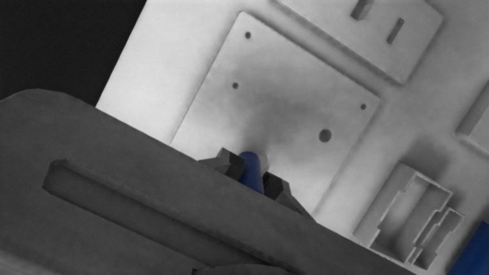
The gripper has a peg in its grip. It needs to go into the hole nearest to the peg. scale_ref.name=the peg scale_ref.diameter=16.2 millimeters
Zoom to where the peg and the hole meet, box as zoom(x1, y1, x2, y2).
zoom(200, 110, 300, 210)
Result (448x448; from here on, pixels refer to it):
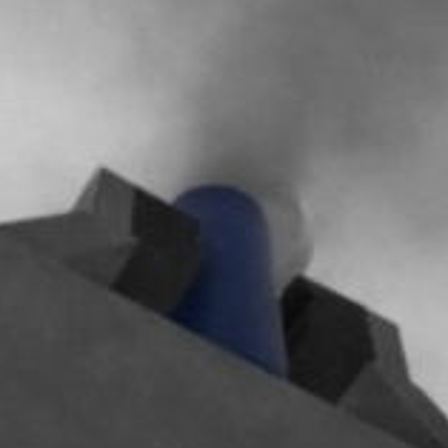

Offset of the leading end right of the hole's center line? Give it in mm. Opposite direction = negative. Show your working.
Leading end at (213, 235), hole at (258, 242)
Gap along the axis ≈ 2.1 mm
Pushed straight in, it lands at (211, 231)
Its miss has a component of 47.9 px left
Scale that way ≈ 6.75 px/mm
Offset = 47.9 / 6.75 = 7.1 mm
So: -7.1

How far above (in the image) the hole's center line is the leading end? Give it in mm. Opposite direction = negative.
2.3

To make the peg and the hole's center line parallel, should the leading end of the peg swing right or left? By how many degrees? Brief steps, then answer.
Leading end at (213, 235)
30 mm back along its center line: (216, 336)
If it were straight, that would be at (262, 314)
The difference has a component of 44.7 px left
At about 7.94 px/mm, that's 44.7 / 7.94 = 5.6 mm
Its back end leans asin(5.6 / 30) = 11° that way, so its leading end points right
So: left, 11 deg

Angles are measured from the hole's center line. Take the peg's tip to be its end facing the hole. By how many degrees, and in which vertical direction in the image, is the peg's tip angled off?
5° up

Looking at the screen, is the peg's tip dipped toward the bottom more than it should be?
No

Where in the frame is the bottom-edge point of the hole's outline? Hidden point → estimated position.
(258, 298)

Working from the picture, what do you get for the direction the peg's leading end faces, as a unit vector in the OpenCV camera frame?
[0.00, -0.34, 0.94]

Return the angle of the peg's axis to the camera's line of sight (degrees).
24 deg
